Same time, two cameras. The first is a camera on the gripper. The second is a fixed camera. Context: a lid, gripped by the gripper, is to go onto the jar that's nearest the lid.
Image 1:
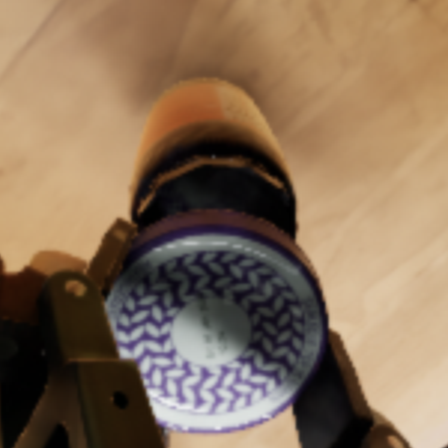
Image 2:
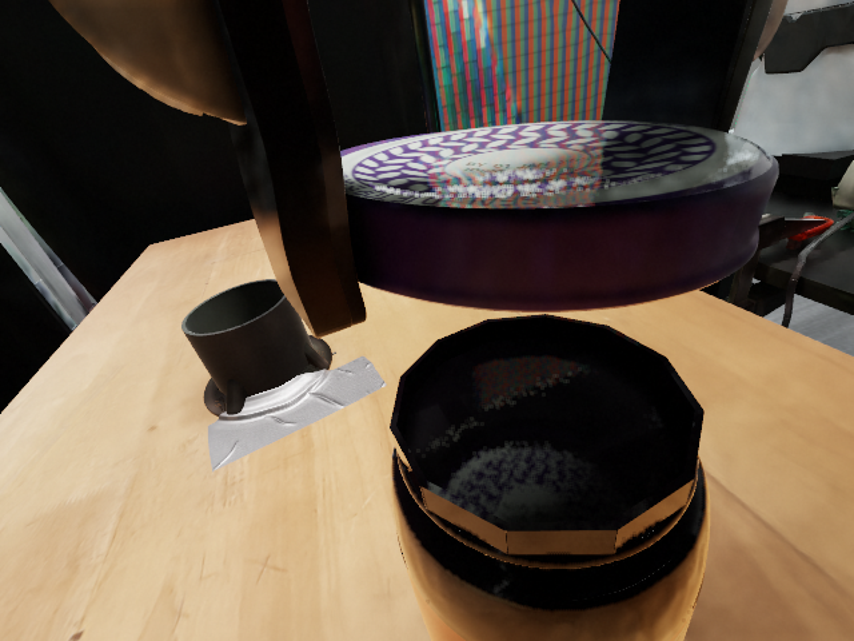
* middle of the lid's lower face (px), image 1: (211, 314)
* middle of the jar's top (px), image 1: (217, 239)
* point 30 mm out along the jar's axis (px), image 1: (224, 289)
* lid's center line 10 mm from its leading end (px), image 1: (211, 336)
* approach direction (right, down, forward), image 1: [-0.08, -0.30, 0.95]
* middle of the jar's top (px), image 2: (531, 391)
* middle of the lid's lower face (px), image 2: (512, 213)
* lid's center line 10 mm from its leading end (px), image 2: (516, 151)
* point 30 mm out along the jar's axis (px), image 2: (527, 259)
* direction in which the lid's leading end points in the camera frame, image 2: [0.06, 0.85, 0.53]
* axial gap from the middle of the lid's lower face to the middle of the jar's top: 36.3 mm
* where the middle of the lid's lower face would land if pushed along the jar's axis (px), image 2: (520, 375)
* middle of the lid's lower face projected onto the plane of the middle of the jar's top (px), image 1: (206, 248)
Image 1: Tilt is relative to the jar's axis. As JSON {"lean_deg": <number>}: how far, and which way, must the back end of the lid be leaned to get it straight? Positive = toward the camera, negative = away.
{"lean_deg": -5}
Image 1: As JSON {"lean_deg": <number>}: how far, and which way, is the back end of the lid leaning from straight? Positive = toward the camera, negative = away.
{"lean_deg": 5}
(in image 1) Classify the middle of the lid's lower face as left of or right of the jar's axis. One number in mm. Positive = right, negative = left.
-4.5
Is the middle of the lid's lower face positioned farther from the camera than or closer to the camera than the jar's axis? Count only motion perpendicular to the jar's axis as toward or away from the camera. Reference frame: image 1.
farther
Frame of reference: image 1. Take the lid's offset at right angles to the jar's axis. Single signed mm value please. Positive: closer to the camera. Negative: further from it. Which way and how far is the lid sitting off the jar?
-3.4
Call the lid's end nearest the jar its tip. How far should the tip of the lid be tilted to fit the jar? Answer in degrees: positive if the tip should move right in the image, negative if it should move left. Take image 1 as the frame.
-3°
